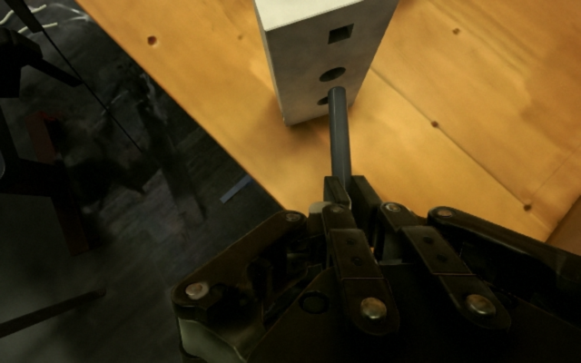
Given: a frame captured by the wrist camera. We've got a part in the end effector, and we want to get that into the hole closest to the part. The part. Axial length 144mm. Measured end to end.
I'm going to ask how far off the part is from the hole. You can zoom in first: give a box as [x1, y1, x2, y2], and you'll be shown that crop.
[270, 40, 380, 150]
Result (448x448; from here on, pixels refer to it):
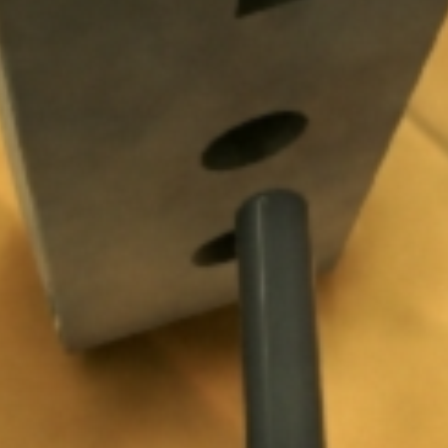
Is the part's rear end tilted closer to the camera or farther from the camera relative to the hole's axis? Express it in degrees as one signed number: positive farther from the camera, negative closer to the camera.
-12
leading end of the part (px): [272, 203]
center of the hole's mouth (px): [253, 141]
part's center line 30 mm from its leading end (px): [284, 390]
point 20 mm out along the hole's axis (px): [294, 262]
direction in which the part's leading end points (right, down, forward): [-0.02, -0.97, 0.25]
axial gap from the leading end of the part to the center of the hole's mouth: 11.3 mm
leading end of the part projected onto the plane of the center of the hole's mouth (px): [249, 133]
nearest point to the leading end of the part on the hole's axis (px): [276, 210]
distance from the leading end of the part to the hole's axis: 3.6 mm
